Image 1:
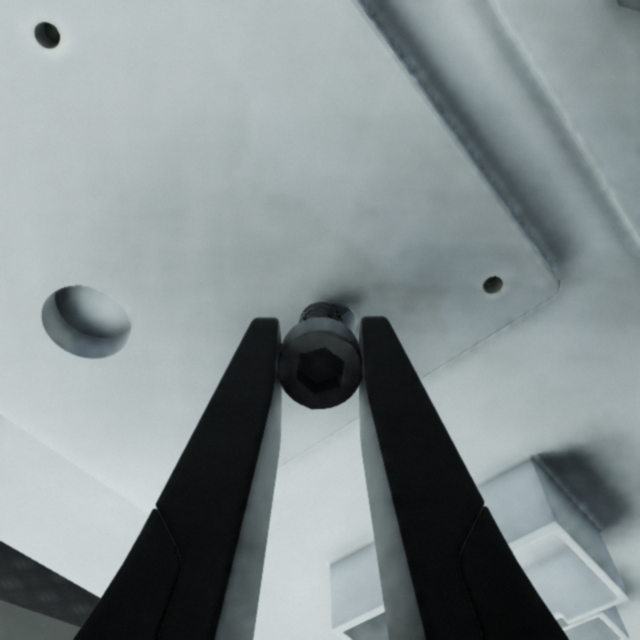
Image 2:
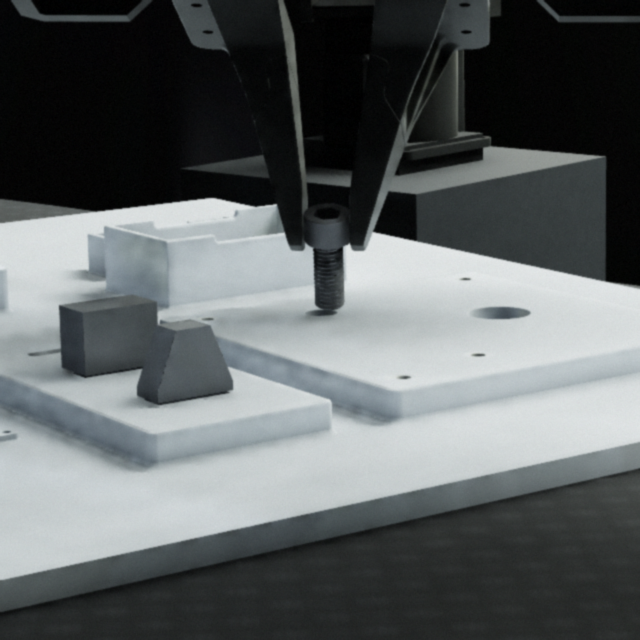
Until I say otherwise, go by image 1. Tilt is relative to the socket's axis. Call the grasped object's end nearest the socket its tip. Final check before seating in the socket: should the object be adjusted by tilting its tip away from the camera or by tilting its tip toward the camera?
It should be adjusted by tilting its tip 17.7° toward the camera.
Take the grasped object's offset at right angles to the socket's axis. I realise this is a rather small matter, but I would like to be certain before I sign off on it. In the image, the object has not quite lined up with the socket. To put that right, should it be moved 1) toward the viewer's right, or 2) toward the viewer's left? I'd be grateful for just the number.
1
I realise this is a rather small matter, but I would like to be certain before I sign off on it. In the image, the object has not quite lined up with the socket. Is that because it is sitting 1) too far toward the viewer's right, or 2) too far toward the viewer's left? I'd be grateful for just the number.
2
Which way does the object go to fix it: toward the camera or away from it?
Away from the camera, 2 mm.
